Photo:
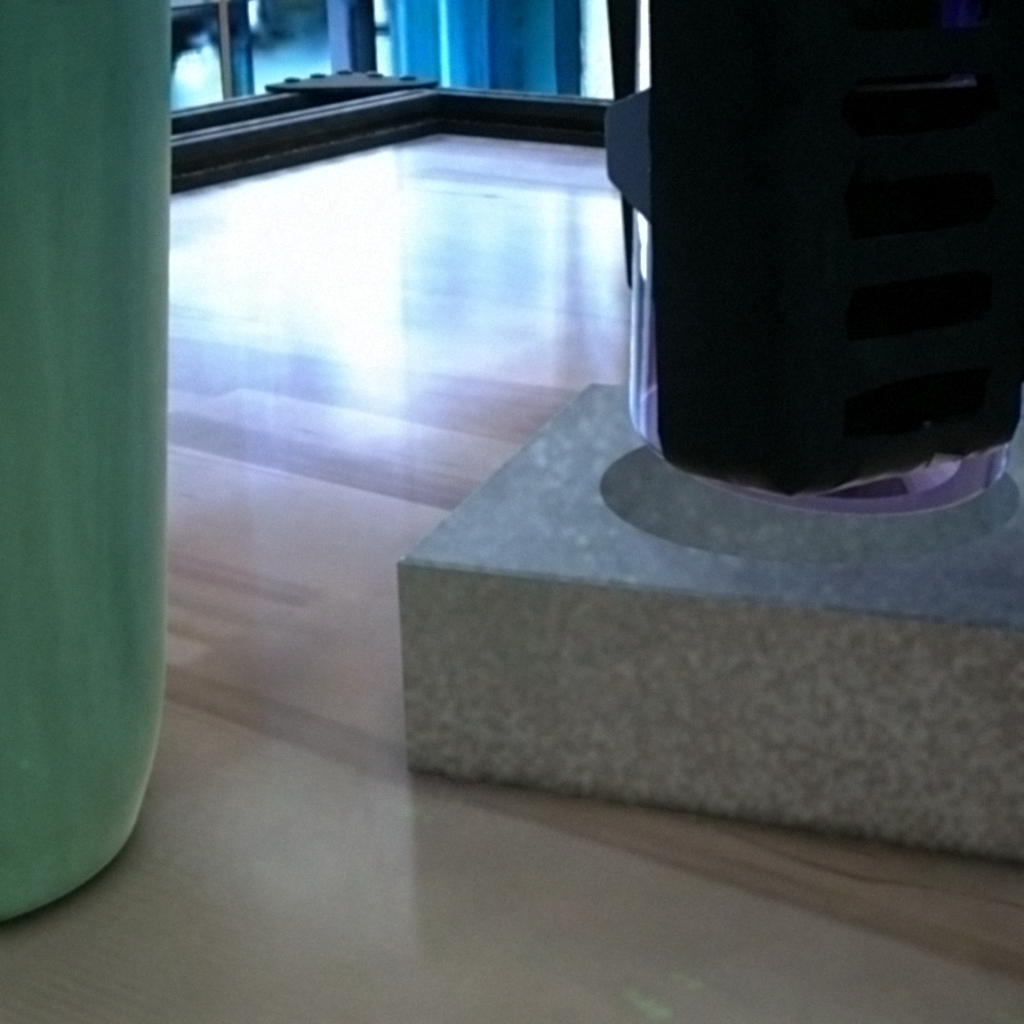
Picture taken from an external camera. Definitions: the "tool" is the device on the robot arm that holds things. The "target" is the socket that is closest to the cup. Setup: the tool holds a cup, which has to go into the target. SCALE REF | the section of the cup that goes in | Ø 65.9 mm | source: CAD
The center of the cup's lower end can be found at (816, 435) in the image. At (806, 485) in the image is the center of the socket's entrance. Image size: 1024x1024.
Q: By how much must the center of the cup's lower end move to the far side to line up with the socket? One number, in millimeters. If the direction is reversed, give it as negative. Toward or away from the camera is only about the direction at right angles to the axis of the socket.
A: -8.9

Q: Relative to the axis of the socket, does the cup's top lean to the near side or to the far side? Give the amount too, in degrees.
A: near side, 5 degrees

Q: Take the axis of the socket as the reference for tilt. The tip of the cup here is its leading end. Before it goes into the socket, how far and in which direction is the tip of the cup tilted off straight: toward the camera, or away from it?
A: 5° away from the camera

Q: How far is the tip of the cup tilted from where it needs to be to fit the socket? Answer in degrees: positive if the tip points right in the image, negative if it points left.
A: -6°

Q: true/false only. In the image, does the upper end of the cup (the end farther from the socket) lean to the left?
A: false
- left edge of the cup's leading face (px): (630, 411)
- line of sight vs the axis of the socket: 70 degrees
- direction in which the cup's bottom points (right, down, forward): [-0.07, 0.89, 0.45]
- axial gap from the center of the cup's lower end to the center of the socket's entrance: 5.7 mm
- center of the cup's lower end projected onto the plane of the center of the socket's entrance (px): (815, 467)
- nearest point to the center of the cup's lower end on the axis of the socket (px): (807, 452)
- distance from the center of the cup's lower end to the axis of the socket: 9.0 mm
